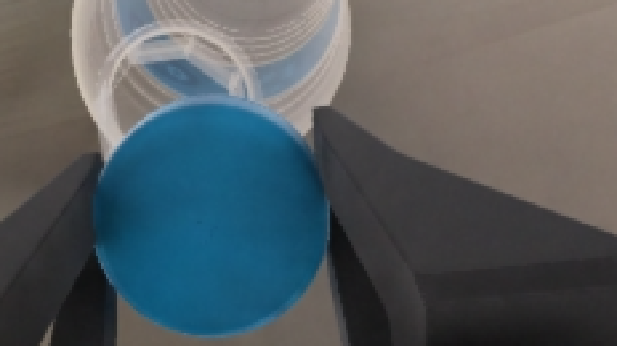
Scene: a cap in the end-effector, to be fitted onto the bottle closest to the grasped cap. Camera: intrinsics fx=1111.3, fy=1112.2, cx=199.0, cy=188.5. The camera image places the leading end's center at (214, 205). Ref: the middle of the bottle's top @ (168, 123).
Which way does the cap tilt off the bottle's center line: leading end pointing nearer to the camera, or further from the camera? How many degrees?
Further, 12°
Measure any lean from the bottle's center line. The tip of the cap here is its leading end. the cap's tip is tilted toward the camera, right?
no
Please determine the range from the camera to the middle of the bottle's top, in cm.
19.4 cm
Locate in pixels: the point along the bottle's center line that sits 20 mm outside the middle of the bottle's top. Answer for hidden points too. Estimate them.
(151, 161)
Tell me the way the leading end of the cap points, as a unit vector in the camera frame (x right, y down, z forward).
[0.06, -0.17, 0.98]
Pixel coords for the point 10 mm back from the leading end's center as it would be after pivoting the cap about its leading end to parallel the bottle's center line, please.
(206, 232)
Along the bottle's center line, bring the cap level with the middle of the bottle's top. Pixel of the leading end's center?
(232, 135)
